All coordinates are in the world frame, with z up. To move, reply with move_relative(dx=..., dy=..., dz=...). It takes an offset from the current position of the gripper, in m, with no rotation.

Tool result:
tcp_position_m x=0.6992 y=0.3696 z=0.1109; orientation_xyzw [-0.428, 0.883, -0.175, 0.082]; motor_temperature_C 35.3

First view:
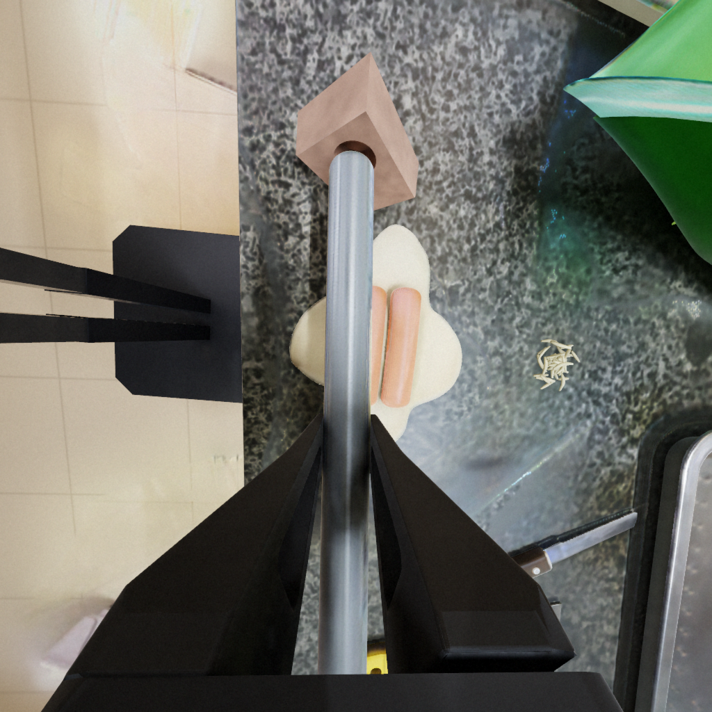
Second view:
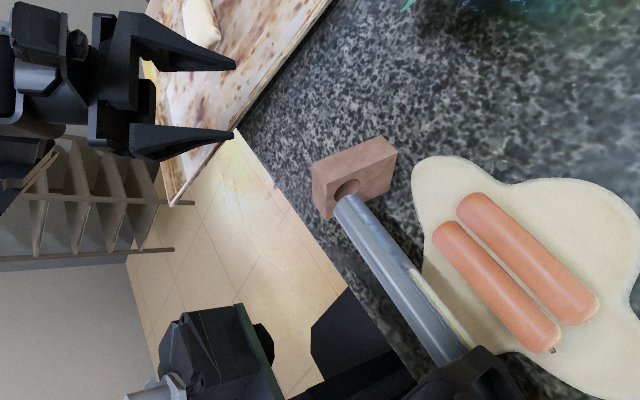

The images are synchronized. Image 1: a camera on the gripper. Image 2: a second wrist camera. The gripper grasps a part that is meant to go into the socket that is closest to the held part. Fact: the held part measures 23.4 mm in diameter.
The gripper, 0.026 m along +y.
move_relative(dx=0.0000, dy=0.0260, dz=0.0000)
